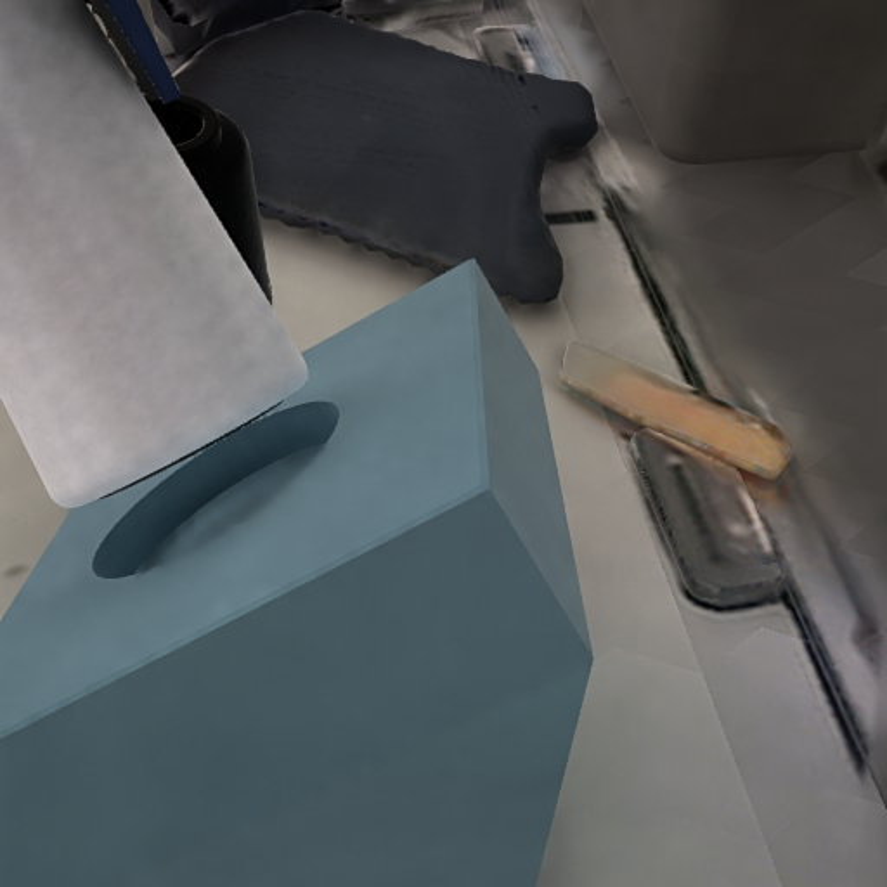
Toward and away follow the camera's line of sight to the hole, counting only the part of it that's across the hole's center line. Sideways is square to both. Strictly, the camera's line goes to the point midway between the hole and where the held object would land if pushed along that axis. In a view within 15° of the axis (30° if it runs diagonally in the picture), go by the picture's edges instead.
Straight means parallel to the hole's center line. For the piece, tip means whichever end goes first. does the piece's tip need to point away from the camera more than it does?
yes

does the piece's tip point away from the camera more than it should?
no

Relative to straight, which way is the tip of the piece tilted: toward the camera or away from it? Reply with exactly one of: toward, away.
toward

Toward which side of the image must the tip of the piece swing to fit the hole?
Right

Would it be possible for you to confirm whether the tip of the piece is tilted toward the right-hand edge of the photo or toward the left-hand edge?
It is tilted toward the left-hand edge.
